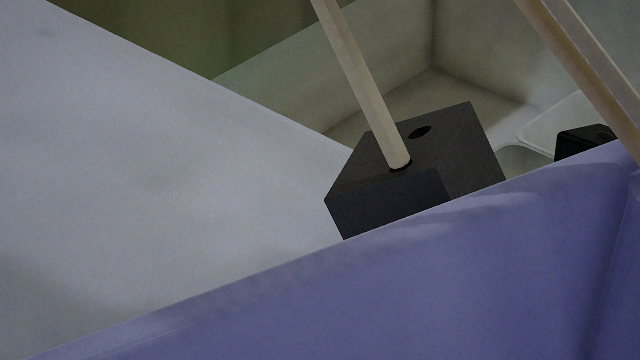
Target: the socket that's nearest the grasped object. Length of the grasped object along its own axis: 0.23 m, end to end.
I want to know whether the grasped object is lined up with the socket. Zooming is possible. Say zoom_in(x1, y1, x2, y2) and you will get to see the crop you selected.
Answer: zoom_in(350, 60, 480, 190)
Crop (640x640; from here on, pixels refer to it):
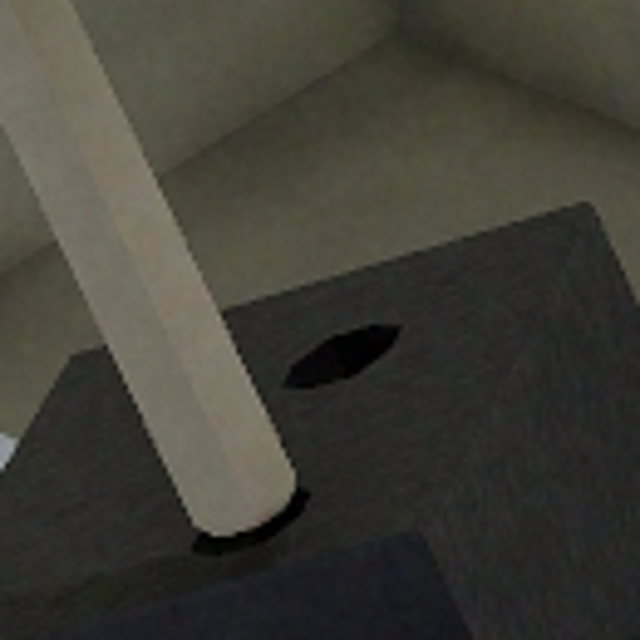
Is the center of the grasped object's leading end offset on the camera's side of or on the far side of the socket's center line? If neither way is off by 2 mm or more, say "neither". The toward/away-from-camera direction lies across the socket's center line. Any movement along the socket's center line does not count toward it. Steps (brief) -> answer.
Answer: Leading end at x=252, y=515, socket at x=251, y=521
Gap along the axis ≈ 2.3 mm
Pushed straight in, it lands at x=268, y=549
Its miss has a component of 32.2 px towards the camera
Scale that way ≈ 6.18 px/mm
Offset = 32.2 / 6.18 = 5.2 mm
=> Camera's side
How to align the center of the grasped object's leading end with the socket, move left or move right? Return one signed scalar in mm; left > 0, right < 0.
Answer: 0.2
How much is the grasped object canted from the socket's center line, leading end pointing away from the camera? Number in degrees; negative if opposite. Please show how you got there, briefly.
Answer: Leading end at x=252, y=515
20 mm back along its center line: x=104, y=205
If it were straight, that would be at x=106, y=213
The difference has a component of 8.7 px away from the camera
At about 5.59 px/mm, that's 8.7 / 5.59 = 1.6 mm
Its tail end leans asin(1.6 / 20) = 5° that way, so its leading end points towards the camera
=> -5
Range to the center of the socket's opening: 49.3 cm
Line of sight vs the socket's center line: 69°
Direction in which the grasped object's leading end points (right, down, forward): [0.43, 0.87, 0.26]
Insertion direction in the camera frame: [0.42, 0.84, 0.34]
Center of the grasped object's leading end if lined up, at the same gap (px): x=235, y=488
